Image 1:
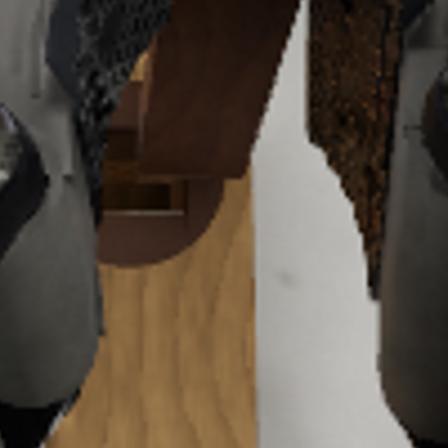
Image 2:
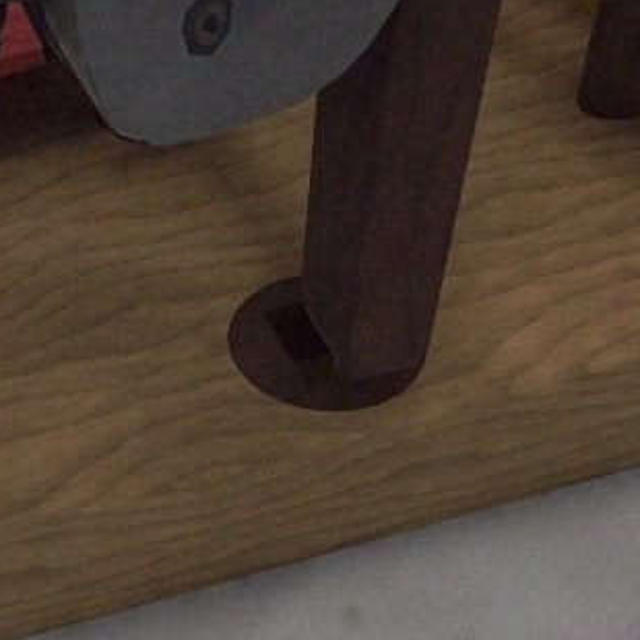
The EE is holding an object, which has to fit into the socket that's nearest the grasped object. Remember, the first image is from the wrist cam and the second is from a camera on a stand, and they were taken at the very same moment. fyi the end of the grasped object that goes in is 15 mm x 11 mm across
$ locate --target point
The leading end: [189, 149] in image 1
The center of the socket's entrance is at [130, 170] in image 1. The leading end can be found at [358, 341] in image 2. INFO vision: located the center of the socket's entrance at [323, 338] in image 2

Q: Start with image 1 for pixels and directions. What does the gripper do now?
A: Tilt the object's back end 4° toward the camera, pivoting on its leading end. Move the object 7.6 mm left and 2.5 mm toward the camera. Then push it straight in.
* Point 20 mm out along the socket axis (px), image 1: [138, 124]
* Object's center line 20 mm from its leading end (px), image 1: [202, 90]
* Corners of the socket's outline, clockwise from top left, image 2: [264, 313], [337, 293], [389, 364], [308, 386]
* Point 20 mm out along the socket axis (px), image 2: [326, 237]
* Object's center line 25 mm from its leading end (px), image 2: [378, 198]
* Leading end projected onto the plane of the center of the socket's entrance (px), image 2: [356, 373]
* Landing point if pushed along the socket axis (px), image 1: [185, 164]
